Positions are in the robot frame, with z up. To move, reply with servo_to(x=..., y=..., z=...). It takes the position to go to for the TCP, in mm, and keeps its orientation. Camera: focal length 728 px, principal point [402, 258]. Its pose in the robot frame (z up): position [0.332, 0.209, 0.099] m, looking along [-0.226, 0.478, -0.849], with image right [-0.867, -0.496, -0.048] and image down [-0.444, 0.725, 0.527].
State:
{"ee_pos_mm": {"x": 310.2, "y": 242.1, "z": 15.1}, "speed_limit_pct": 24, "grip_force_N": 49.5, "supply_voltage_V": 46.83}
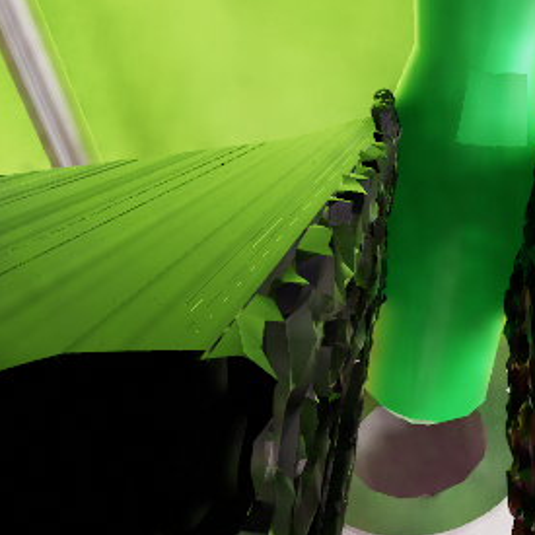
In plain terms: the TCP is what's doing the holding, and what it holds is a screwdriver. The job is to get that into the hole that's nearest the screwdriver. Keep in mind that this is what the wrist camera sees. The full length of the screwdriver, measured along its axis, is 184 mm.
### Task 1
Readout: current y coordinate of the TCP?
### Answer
242.1

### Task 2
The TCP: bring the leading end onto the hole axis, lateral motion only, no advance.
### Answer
servo_to(x=310.7, y=242.5, z=21.4)

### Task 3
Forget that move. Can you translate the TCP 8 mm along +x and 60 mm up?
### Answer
servo_to(x=318.2, y=242.1, z=75.1)

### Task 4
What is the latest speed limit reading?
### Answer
24%
